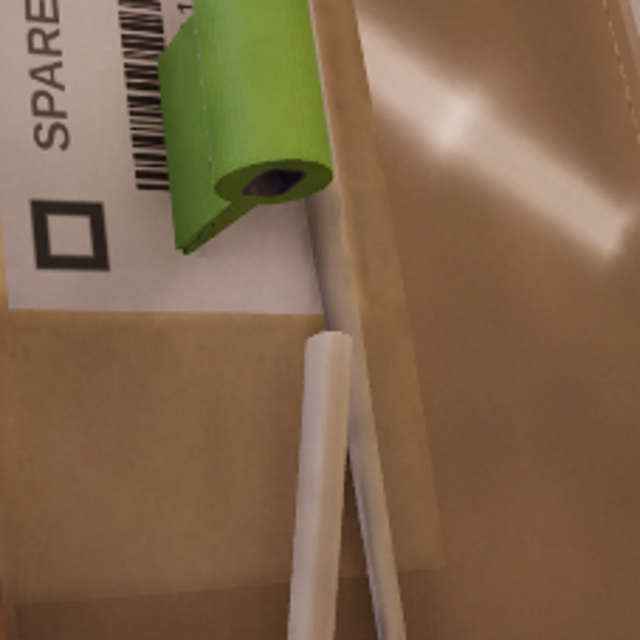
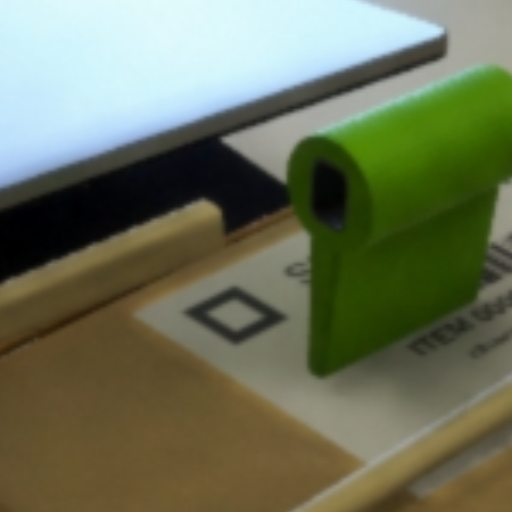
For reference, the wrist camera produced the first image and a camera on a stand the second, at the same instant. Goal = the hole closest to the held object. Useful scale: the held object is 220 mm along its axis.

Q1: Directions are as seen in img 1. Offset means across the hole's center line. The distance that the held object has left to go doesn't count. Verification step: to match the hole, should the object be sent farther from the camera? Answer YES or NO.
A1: YES

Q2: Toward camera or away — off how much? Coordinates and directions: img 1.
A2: 2.7 mm toward the camera.

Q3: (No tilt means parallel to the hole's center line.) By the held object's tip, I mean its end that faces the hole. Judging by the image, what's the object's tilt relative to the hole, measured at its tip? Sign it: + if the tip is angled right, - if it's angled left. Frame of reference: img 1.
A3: 10°

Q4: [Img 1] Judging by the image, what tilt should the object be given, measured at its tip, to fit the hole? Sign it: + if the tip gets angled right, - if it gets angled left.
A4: -10°

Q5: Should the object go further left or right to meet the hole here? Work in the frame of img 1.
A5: left
